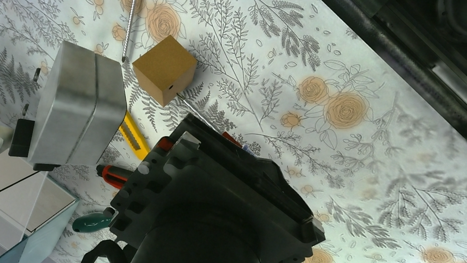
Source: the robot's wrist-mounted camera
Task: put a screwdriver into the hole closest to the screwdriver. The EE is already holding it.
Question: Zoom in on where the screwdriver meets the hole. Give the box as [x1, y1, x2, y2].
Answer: [120, 50, 220, 150]
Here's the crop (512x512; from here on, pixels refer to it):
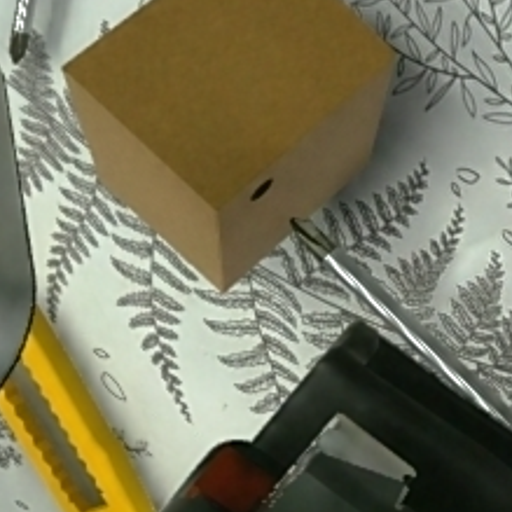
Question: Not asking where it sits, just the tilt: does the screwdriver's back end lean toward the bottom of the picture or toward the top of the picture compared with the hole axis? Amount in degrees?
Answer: 0 deg
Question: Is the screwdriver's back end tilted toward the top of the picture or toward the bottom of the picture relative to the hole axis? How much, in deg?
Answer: 0 deg
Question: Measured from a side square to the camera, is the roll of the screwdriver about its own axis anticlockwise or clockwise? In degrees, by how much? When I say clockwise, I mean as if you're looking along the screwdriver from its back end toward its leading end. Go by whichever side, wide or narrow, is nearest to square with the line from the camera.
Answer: Hard to tell from this view: somewhere between 36 deg clockwise and 8 deg anticlockwise. A closer look or another angle would help.
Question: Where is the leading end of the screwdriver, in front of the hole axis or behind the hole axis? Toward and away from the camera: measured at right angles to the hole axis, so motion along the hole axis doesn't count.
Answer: Behind
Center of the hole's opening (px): (261, 189)
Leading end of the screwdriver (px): (291, 218)
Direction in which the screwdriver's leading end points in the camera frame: [-0.73, -0.68, -0.06]
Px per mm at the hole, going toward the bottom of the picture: 5.5
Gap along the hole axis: 6.6 mm
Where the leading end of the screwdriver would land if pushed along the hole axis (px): (263, 193)
